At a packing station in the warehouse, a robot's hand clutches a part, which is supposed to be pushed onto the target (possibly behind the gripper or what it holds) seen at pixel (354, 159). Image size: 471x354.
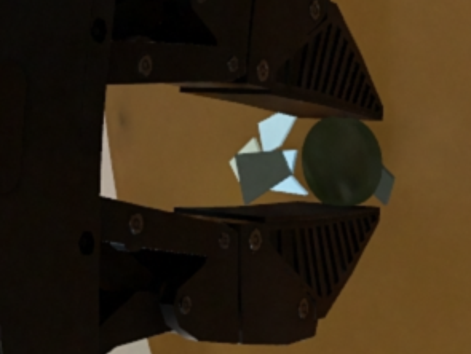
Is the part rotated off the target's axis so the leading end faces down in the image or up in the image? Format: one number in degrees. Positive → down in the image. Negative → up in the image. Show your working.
Leading end at [348, 160]
10 mm back along its center line: [326, 163]
If it were straight, that would be at [330, 164]
The difference has a component of 1.4 px up in the image
At about 3.59 px/mm, that's 1.4 / 3.59 = 0.4 mm
Its back end leans asin(0.4 / 10) = 2° that way, so its leading end points down in the image
Answer: 2
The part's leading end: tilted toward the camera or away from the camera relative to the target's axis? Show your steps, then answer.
Leading end at [348, 160]
10 mm back along its center line: [326, 163]
If it were straight, that would be at [330, 164]
The difference has a component of 4.9 px away from the camera
At about 2.98 px/mm, that's 4.9 / 2.98 = 1.6 mm
Its back end leans asin(1.6 / 10) = 9° that way, so its leading end points toward the camera
Answer: toward
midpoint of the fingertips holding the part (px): [338, 161]
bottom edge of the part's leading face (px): [356, 204]
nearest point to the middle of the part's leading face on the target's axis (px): [346, 161]
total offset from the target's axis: 0.4 mm
